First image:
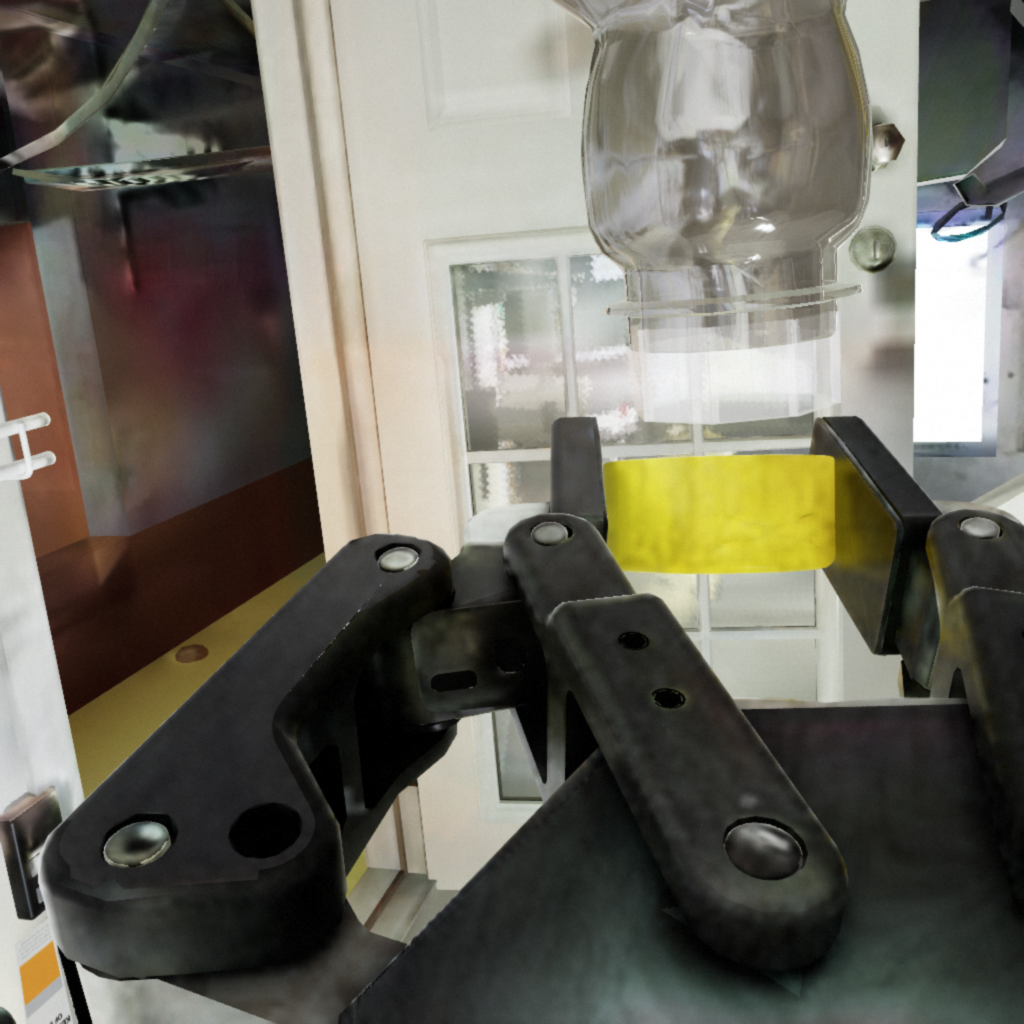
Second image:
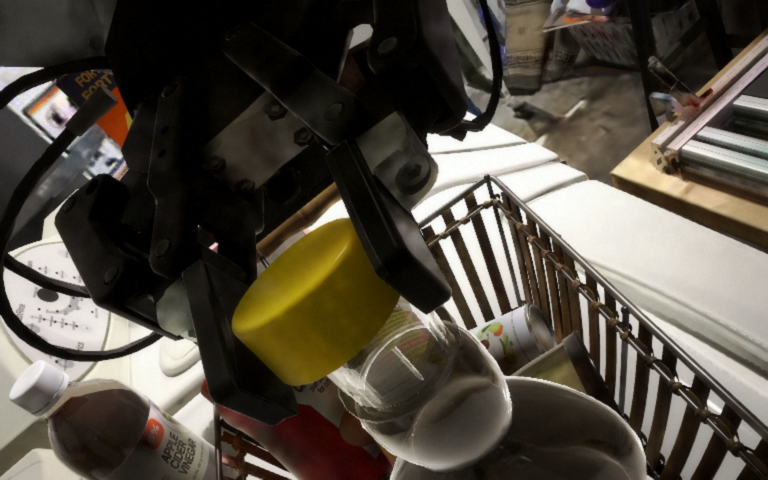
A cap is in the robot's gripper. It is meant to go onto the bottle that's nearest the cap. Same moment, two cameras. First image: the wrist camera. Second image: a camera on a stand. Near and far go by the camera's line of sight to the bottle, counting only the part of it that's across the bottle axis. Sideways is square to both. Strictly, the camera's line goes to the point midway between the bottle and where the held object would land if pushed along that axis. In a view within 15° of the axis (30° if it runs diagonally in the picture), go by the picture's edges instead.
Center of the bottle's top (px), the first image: (734, 407)
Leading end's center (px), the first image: (716, 460)
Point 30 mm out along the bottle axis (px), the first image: (741, 606)
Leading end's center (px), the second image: (340, 322)
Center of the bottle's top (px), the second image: (362, 321)
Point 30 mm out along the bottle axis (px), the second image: (283, 237)
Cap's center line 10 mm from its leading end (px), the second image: (310, 290)
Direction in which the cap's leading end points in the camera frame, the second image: [0.61, 0.72, 0.33]
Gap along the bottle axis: 0.0089 m
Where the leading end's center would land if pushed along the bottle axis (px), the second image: (362, 345)
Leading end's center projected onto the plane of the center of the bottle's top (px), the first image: (713, 402)
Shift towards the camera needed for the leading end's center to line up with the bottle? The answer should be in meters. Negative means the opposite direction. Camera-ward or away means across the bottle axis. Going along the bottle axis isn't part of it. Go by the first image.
0.0068
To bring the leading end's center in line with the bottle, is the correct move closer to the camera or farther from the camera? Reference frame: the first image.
Closer
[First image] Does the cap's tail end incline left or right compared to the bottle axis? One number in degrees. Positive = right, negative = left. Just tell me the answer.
-1
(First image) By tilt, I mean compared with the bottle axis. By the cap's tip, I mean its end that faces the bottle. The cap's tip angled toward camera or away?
away
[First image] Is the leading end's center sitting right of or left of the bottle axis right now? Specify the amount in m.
0.0029 m left
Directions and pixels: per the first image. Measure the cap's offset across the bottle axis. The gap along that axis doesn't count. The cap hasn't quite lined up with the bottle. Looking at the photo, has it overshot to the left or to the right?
It has overshot to the left.
